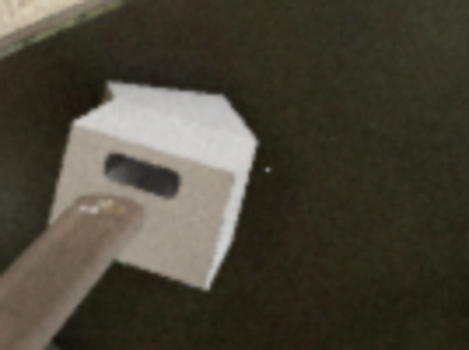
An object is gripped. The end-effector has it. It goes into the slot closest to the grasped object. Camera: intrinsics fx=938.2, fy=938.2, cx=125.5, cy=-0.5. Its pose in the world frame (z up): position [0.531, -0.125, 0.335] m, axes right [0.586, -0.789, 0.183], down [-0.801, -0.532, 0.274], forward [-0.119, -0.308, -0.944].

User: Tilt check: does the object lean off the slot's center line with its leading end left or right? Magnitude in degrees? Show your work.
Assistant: Leading end at (117, 204)
50 mm back along its center line: (68, 256)
If it were straight, that would be at (66, 252)
The difference has a component of 2.0 px right
At about 3.61 px/mm, that's 2.0 / 3.61 = 0.6 mm
Its rear end leans asin(0.6 / 50) = 1° that way, so its leading end points left
Answer: Left, 1°
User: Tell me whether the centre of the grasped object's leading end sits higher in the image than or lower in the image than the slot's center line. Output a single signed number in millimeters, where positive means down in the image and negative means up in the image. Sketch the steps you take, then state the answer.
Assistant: Leading end at (117, 204), slot at (141, 175)
Gap along the axis ≈ 2.0 mm
Pushed straight in, it lands at (119, 202)
Its miss has a component of 28.7 px down in the image
Scale that way ≈ 3.13 px/mm
Offset = 28.7 / 3.13 = 9.2 mm
Answer: 9.2
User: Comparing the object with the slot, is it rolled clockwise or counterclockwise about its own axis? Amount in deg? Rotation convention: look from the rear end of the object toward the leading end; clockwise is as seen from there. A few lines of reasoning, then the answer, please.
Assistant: Across its leading end, its midline runs from (96, 200) to (138, 207)
Matched to the slot, that would run from (97, 197) to (138, 210)
So it's rolled about 8° counterclockwise
Answer: Counterclockwise, 8°
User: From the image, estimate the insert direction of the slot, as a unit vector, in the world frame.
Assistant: [0.08, -0.48, -0.88]
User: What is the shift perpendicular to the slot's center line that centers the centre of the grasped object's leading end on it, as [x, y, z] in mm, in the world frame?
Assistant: [11.6, 0.0, 1.0]
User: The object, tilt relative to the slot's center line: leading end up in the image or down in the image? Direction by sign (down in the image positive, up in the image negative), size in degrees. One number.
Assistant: -1
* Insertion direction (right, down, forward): [0.26, -0.05, 0.96]
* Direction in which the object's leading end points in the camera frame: [0.25, -0.07, 0.97]
